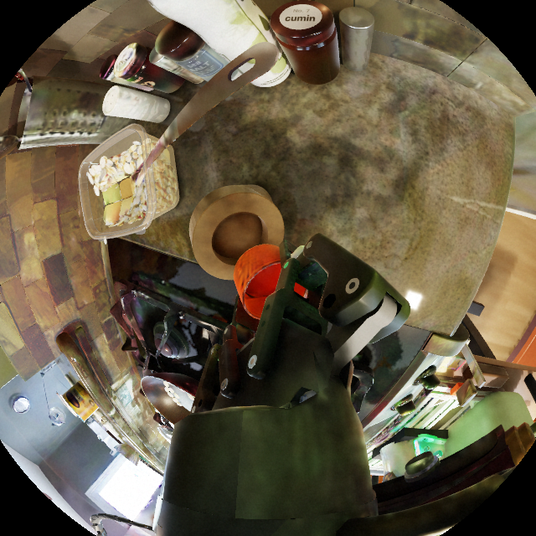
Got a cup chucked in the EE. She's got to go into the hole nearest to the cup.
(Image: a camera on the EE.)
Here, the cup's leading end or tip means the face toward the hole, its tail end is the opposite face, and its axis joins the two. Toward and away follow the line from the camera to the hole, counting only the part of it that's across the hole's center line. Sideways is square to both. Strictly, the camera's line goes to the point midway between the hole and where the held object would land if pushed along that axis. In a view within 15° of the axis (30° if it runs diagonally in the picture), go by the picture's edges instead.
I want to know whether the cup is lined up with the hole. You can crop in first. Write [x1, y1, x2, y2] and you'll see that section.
[150, 170, 300, 320]
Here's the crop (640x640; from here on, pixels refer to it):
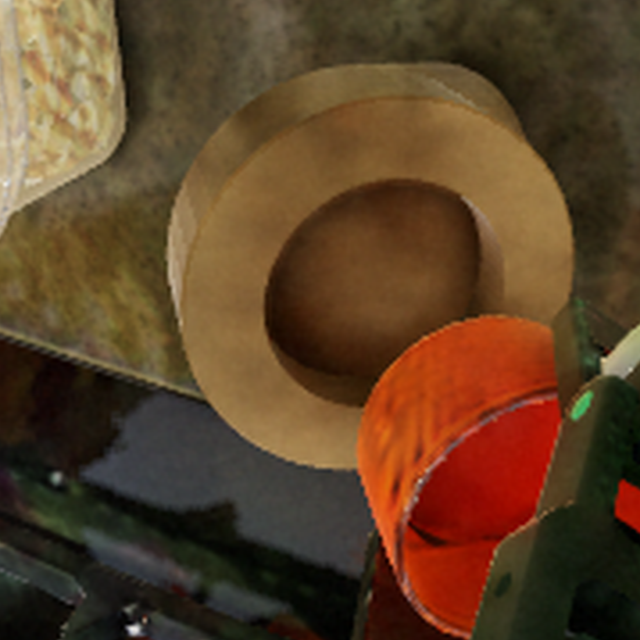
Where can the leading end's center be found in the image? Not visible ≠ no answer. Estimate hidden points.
(477, 428)
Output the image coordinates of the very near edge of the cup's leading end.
(415, 339)
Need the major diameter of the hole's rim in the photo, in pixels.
252
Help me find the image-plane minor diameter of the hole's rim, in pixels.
215
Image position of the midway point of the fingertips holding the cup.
(511, 438)
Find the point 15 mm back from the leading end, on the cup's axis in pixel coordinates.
(504, 467)
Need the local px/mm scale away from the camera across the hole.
4.1
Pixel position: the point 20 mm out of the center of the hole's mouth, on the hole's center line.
(419, 343)
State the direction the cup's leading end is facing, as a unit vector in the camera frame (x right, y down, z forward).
[-0.36, -0.48, 0.80]
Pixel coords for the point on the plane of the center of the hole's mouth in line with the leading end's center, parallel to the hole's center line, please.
(436, 368)
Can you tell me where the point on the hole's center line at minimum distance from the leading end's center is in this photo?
(427, 355)
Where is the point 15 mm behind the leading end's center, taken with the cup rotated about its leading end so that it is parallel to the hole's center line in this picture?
(507, 471)
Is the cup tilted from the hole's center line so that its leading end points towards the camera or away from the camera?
away
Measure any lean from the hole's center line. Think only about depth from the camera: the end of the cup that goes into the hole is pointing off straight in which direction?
Away from the camera
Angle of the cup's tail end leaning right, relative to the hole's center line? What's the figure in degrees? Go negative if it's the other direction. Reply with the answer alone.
-0.4
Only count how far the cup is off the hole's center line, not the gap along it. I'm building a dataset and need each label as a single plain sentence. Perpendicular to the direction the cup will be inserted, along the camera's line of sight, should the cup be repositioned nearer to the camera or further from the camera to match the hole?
It should be repositioned nearer to the camera.
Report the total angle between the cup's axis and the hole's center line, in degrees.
4.3
